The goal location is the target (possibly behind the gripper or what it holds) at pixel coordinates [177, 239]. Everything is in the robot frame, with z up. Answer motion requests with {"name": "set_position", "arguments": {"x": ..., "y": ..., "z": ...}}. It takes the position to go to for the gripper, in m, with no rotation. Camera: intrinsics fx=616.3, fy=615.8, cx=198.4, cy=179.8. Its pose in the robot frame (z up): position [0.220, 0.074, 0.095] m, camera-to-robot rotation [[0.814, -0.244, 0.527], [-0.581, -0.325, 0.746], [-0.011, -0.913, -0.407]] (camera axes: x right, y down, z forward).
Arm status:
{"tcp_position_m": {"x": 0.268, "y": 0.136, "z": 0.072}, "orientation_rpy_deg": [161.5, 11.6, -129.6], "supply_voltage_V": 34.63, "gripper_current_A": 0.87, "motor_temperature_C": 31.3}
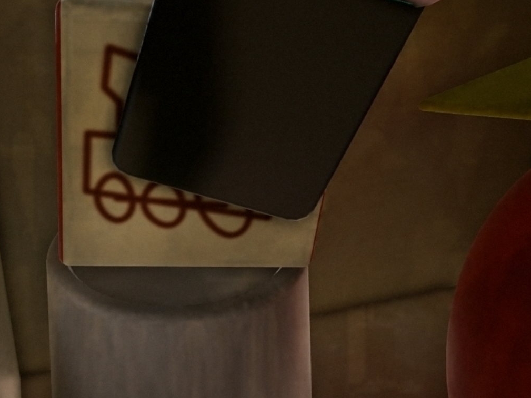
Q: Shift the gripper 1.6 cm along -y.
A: {"name": "set_position", "arguments": {"x": 0.268, "y": 0.120, "z": 0.072}}
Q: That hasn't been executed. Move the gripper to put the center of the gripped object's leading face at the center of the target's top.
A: {"name": "set_position", "arguments": {"x": 0.269, "y": 0.137, "z": 0.066}}
